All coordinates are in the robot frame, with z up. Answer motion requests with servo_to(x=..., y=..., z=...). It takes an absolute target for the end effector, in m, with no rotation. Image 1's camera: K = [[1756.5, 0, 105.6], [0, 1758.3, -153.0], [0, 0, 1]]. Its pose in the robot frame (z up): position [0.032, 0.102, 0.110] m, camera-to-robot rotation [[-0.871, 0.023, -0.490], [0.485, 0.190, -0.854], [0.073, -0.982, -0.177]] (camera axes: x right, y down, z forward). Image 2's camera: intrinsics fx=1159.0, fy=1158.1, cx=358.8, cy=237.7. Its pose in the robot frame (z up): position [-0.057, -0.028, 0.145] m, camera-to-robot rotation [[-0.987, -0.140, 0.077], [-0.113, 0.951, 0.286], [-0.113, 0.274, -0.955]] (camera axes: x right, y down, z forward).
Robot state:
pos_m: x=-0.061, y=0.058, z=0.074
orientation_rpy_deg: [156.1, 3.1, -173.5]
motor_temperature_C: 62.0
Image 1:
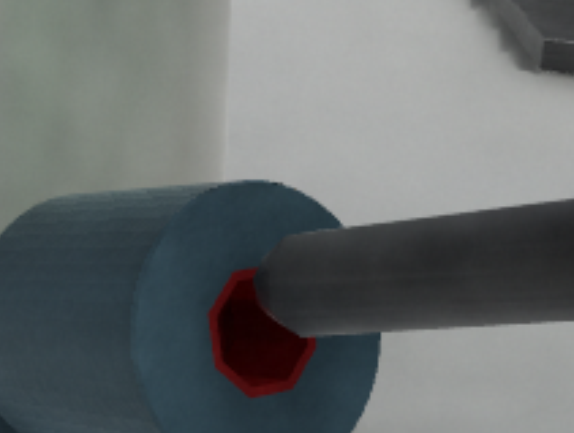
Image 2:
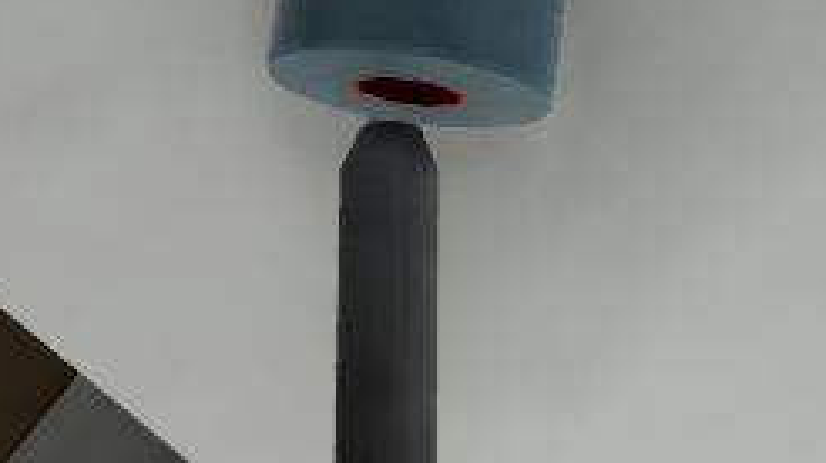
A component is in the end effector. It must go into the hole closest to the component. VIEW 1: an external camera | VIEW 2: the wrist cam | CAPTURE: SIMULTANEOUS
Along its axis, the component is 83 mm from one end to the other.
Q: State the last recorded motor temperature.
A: 62.0 C
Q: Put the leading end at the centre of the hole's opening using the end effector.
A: servo_to(x=-0.062, y=0.056, z=0.069)
